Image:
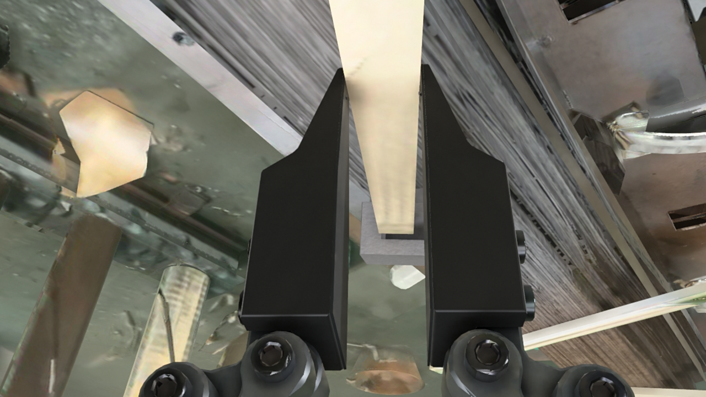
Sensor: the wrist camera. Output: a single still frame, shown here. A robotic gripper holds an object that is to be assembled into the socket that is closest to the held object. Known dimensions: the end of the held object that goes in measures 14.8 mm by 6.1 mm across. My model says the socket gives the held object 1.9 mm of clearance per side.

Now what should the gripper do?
Tilt the object's back end 3 degrees down in the image, pivoting on its leading end. Shift the object 2.7 mm right. Then guide it straight in.

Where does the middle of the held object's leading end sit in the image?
(396, 226)

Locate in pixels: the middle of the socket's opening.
(403, 228)

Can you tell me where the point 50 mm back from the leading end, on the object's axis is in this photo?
(394, 193)

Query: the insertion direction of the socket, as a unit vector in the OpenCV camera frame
[0.11, 0.23, 0.97]

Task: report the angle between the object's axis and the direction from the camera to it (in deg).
13 degrees

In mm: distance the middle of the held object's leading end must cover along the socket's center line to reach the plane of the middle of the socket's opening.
Can't tell exactly from nearly end-on: probably 0 to 15 mm. A side view would help.

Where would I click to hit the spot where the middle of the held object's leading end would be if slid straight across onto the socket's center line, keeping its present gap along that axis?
(403, 226)

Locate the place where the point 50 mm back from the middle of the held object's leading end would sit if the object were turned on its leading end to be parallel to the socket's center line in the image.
(390, 199)

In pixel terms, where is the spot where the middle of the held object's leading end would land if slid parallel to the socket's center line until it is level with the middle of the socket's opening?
(396, 227)
